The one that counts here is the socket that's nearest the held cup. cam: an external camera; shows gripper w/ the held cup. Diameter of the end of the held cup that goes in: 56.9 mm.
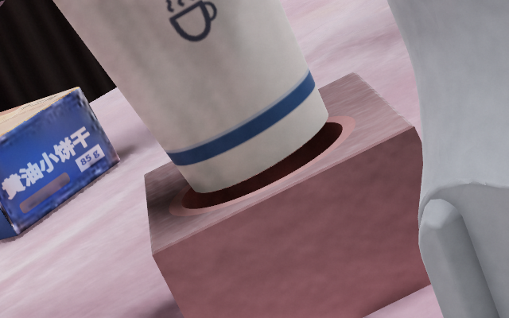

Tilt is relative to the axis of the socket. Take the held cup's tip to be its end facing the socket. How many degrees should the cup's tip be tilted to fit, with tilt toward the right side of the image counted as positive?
-4°
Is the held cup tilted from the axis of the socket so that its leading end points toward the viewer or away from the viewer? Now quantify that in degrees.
Away, 1°
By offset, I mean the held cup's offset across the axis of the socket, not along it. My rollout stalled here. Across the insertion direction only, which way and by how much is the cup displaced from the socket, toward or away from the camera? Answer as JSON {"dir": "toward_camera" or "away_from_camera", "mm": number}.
{"dir": "away_from_camera", "mm": 8.0}
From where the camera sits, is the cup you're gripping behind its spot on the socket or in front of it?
Behind
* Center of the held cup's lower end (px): (260, 151)
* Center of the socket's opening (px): (261, 164)
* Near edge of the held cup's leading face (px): (269, 168)
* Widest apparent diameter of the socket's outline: 178 px
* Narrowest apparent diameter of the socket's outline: 40 px
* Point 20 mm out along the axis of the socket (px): (235, 110)
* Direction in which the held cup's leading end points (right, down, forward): [0.48, 0.84, 0.24]
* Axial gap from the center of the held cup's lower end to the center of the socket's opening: 2.4 mm
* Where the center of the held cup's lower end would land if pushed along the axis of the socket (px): (263, 157)
